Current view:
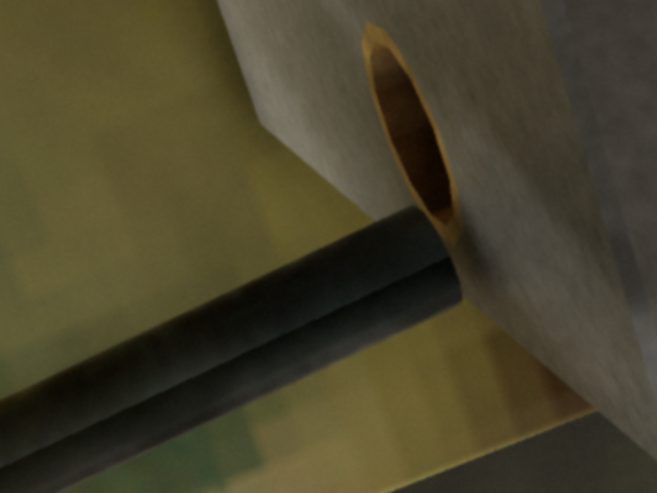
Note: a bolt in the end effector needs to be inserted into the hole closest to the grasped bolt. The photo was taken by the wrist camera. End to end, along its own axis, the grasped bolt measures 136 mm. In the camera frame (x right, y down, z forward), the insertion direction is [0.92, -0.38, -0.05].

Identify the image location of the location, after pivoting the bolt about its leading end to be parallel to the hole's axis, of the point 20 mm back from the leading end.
x=79, y=400
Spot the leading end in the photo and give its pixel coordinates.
x=436, y=254
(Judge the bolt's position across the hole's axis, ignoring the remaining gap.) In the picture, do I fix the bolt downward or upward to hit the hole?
Fix it upward in the picture.
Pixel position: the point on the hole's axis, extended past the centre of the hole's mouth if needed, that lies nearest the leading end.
x=381, y=146
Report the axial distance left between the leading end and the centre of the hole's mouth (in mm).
2 mm
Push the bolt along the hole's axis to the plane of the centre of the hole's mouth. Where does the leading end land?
x=466, y=242
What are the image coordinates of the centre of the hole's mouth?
x=410, y=134
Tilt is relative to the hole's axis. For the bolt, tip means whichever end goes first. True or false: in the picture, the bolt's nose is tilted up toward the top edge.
True
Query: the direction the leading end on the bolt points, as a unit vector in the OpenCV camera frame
[0.90, -0.43, -0.04]
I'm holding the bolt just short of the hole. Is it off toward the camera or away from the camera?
It's off toward the camera.
